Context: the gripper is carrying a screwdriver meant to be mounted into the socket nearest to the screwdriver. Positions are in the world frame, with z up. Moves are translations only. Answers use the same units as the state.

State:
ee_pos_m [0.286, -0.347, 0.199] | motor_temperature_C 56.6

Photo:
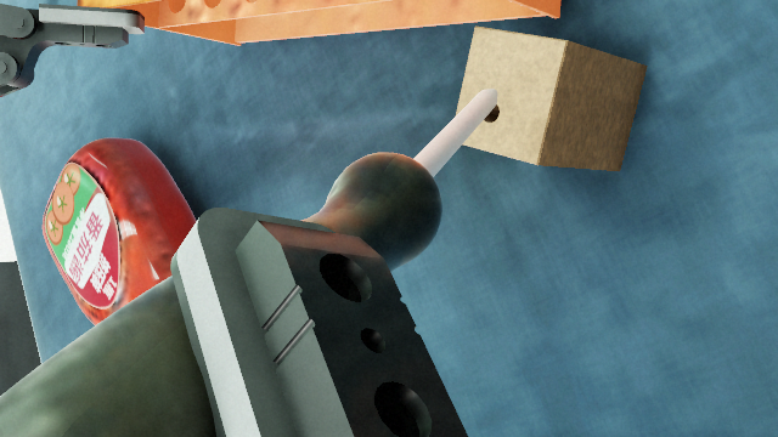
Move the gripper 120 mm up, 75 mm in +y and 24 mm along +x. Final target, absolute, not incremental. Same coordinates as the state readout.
[0.310, -0.272, 0.319]

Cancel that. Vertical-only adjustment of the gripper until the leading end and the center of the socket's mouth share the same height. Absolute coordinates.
[0.286, -0.347, 0.186]
